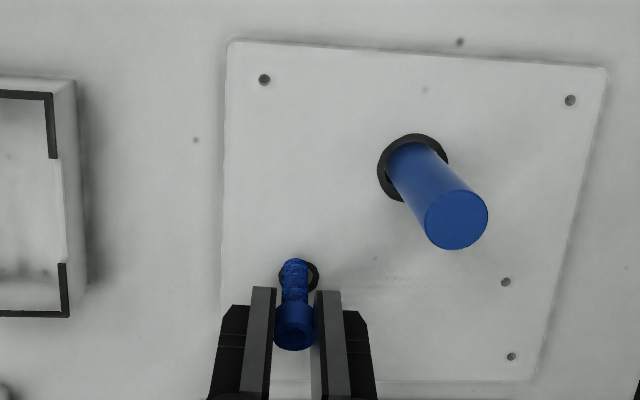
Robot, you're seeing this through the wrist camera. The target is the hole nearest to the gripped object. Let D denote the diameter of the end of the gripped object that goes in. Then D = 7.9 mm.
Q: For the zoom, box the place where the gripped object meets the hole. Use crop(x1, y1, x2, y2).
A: crop(220, 230, 380, 390)
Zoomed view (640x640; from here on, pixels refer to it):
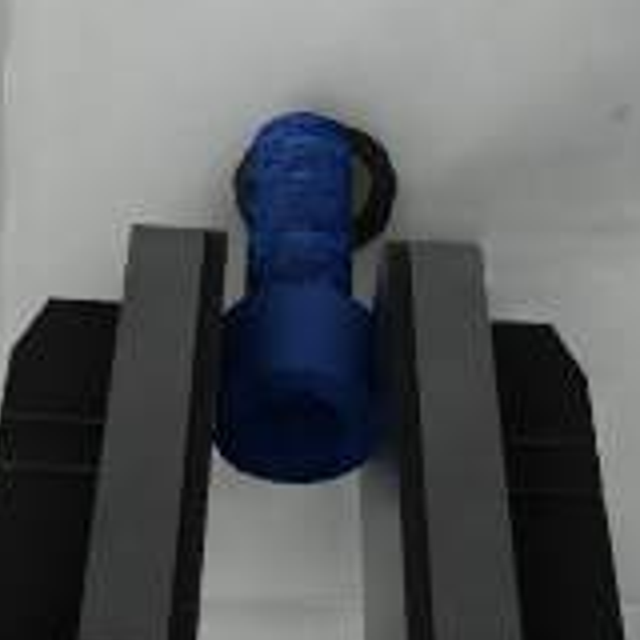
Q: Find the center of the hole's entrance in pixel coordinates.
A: (316, 190)
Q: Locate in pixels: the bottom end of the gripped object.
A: (301, 150)
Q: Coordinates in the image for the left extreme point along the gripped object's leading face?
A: (250, 153)
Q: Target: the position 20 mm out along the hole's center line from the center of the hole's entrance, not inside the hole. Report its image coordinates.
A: (333, 323)
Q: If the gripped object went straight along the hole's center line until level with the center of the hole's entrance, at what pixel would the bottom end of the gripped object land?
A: (300, 141)
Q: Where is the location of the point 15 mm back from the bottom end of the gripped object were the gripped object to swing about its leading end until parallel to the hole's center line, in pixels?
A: (312, 245)
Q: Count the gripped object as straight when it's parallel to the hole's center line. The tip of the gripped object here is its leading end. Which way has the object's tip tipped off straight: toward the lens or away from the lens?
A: Toward the lens, by 15°.
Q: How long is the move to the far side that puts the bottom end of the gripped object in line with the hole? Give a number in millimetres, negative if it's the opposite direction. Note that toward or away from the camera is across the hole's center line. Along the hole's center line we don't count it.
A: 4.5
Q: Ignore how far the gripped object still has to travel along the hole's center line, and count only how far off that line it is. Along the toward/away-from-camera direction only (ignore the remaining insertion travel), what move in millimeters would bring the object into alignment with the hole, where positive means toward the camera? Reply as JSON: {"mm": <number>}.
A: {"mm": -4.5}
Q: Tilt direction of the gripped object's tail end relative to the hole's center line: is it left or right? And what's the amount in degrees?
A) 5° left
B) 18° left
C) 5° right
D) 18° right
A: A
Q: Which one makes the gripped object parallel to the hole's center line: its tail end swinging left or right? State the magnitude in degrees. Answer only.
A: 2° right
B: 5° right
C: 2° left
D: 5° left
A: B
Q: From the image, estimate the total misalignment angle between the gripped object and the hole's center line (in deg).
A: 16
